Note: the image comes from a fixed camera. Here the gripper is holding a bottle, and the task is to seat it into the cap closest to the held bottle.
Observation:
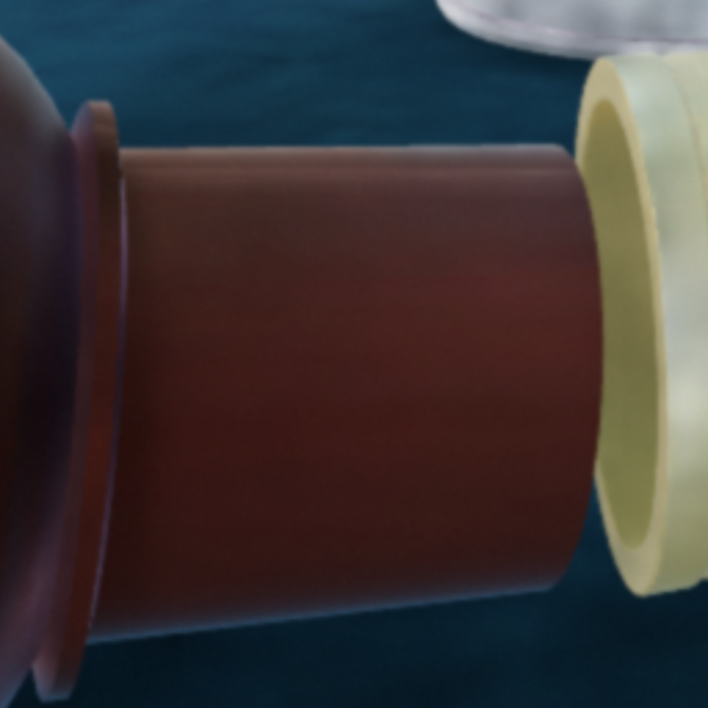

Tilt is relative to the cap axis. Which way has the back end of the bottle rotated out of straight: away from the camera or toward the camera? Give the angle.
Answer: Toward the camera, 7°
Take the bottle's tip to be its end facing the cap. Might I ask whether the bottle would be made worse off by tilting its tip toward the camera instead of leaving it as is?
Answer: No
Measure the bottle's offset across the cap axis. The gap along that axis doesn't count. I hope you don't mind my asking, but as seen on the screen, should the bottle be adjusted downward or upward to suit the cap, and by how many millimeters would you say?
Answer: Upward, 1.8 mm
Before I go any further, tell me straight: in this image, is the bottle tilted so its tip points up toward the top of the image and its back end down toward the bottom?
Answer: No
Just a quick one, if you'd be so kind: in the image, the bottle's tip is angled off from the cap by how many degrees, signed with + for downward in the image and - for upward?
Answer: +5°
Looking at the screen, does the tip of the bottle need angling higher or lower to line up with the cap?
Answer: Higher
